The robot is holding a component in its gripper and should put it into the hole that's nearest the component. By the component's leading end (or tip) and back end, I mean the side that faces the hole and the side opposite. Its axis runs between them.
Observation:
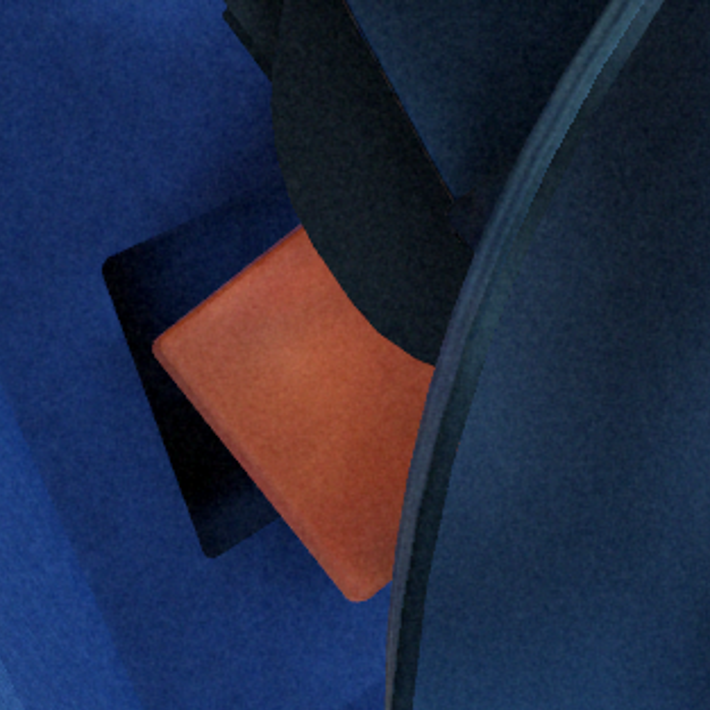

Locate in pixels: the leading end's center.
(449, 298)
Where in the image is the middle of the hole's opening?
(395, 288)
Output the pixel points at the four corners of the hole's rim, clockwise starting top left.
(92, 264), (557, 50), (614, 305), (208, 562)
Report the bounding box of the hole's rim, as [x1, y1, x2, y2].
[92, 50, 614, 562]
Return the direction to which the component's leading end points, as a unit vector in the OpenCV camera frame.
[-0.57, 0.19, 0.80]
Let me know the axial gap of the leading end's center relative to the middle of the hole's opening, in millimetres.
8.2 mm
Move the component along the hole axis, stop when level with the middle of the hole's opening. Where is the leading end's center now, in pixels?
(397, 289)
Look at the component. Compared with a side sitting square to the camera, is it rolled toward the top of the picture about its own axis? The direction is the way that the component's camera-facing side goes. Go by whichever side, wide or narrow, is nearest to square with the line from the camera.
no
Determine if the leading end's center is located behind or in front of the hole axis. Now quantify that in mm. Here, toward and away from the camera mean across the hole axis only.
behind, 0.3 mm
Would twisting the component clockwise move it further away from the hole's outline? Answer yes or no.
No
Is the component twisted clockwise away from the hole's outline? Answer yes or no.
No
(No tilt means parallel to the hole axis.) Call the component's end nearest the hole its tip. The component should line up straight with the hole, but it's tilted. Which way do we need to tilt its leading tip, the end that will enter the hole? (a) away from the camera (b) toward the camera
b
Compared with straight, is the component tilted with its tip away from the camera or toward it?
It's tilted with its tip away from the camera.
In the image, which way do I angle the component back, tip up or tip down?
Tip up
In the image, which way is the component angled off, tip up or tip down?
Tip down
